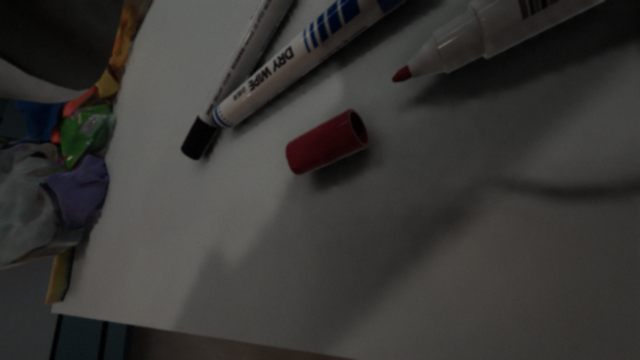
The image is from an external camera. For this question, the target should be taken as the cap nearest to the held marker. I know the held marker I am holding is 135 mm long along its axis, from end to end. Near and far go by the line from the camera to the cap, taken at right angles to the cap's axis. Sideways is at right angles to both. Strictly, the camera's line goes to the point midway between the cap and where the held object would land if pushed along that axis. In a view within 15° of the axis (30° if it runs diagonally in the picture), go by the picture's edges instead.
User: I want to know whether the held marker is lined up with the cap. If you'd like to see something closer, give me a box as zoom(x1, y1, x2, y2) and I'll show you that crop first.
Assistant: zoom(280, 30, 480, 230)
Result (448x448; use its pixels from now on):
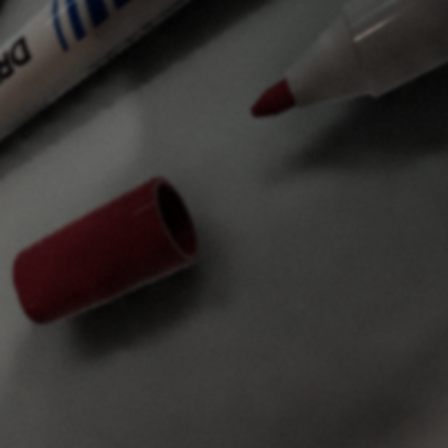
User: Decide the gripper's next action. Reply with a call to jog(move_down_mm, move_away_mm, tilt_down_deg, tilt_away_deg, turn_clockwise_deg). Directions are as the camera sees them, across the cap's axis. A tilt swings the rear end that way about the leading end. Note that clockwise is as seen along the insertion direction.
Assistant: jog(8.8, -4.6, 0, 3, 0)
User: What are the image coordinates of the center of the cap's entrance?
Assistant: (177, 219)
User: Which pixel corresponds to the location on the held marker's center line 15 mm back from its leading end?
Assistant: (363, 50)
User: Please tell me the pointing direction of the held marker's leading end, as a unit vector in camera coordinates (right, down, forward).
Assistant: [-0.76, 0.27, 0.58]
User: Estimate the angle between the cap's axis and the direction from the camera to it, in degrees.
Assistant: 71
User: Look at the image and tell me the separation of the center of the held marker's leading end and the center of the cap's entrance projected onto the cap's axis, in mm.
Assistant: 15.1
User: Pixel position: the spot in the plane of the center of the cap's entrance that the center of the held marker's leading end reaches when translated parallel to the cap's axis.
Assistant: (162, 163)
